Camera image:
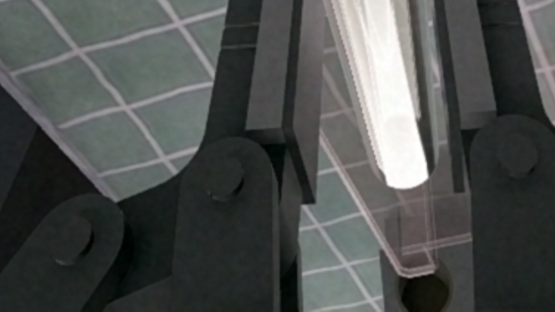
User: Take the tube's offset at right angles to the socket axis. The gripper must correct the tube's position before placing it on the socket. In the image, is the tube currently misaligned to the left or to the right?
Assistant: To the right
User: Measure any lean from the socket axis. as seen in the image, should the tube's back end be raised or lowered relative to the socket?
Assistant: it should be raised.
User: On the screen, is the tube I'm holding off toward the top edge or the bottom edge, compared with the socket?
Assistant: bottom
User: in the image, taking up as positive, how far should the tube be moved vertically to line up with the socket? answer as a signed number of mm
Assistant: +11.5 mm
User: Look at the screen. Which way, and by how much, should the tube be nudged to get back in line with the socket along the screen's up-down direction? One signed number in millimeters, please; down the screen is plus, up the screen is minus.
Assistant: -11.5 mm
